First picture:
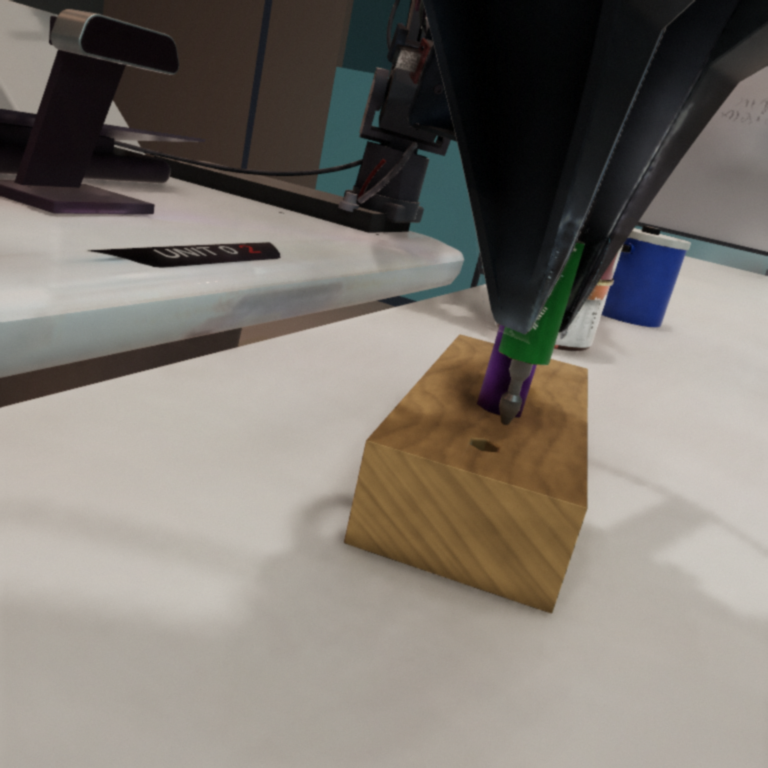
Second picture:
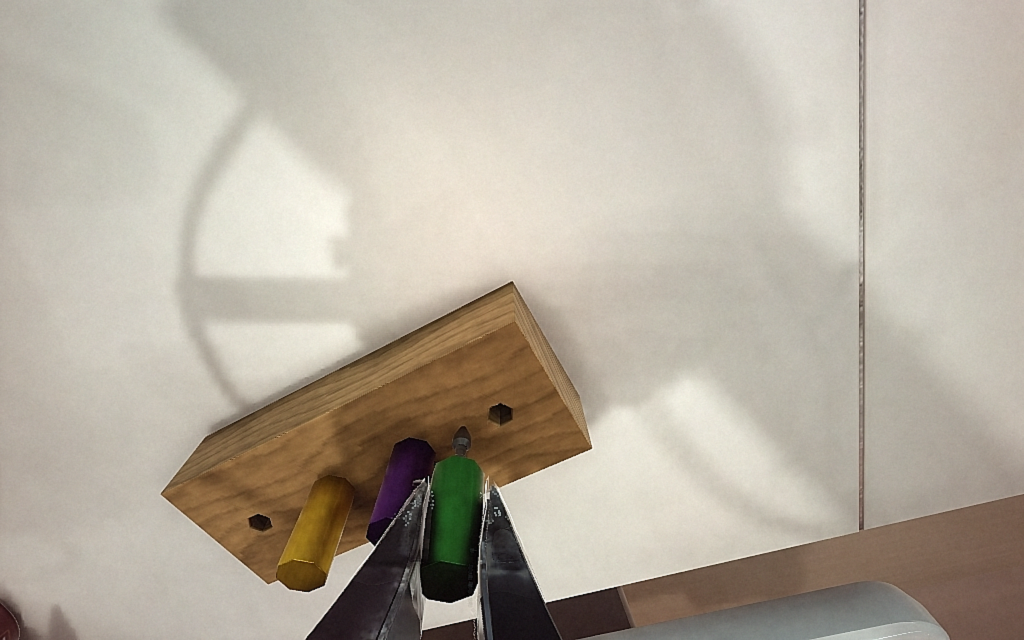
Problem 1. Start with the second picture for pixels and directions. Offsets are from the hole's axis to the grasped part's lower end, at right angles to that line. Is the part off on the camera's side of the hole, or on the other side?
the other side
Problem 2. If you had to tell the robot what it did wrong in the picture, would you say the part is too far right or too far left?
I'd say it's too far left.
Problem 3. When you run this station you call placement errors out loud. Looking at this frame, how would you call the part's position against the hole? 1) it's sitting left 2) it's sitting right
1
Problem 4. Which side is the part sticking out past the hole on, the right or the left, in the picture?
left
